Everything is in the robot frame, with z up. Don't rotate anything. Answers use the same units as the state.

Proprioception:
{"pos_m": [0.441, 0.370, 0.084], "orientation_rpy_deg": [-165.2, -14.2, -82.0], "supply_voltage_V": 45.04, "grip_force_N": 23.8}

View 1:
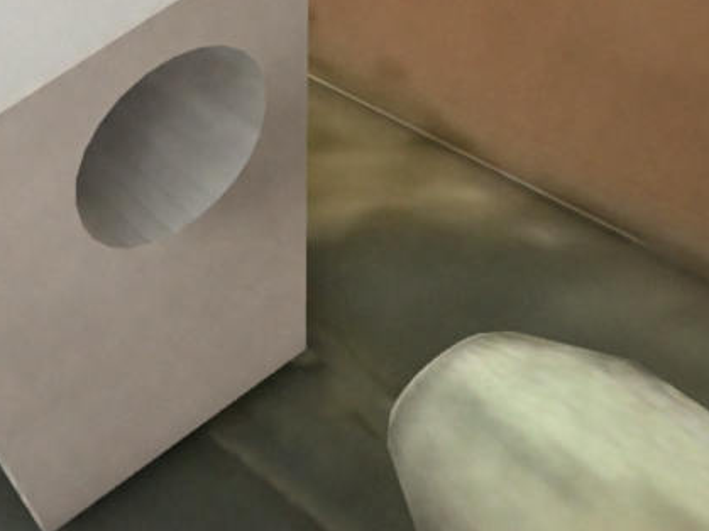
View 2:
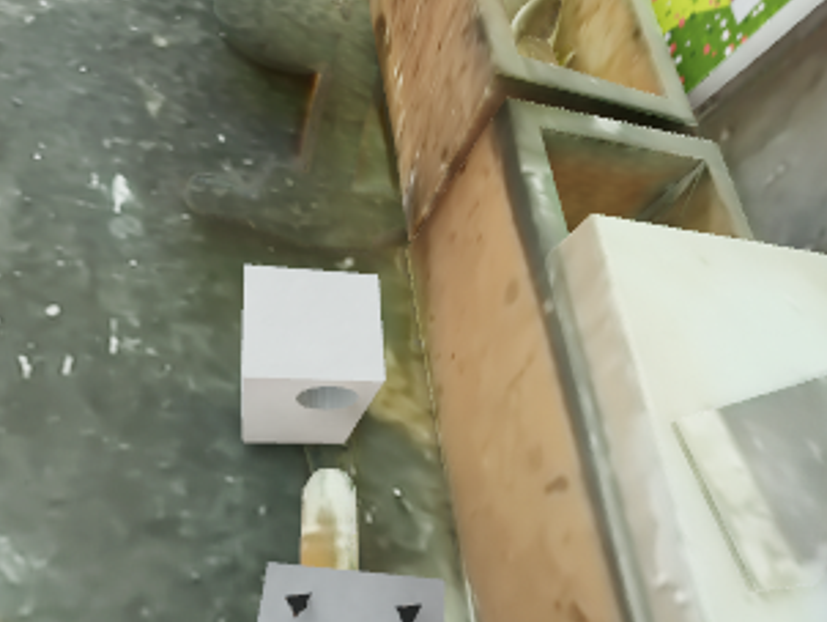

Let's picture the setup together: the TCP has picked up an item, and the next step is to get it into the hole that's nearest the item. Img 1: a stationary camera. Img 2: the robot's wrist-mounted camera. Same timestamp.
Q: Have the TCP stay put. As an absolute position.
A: [0.441, 0.370, 0.084]
